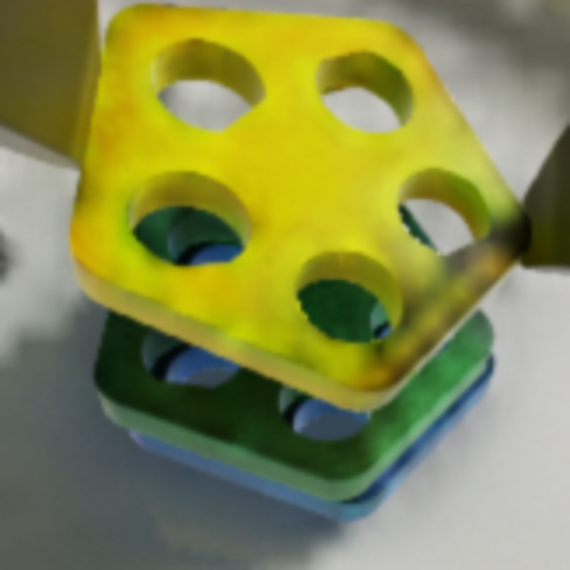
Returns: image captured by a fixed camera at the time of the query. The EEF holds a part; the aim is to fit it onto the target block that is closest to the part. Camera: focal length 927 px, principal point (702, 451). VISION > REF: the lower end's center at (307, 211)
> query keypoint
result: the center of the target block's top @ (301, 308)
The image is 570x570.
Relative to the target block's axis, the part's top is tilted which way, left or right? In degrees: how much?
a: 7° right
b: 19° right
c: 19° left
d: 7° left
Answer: a
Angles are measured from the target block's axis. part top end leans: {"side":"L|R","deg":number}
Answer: {"side":"R","deg":7}
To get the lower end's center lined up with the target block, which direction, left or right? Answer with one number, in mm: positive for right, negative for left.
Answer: -0.6
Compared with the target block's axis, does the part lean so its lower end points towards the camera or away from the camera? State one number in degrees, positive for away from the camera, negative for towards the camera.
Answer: 7
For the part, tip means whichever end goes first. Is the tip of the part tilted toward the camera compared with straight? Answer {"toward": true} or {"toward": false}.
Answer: {"toward": false}
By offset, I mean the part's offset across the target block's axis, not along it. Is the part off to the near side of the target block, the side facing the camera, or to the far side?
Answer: far
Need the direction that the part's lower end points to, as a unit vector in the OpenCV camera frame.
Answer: [-0.49, 0.29, 0.82]
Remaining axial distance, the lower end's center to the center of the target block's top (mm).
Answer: 18.3 mm
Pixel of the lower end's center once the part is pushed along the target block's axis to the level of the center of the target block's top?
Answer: (306, 289)
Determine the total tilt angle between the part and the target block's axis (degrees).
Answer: 10
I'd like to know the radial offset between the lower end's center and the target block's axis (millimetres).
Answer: 3.3
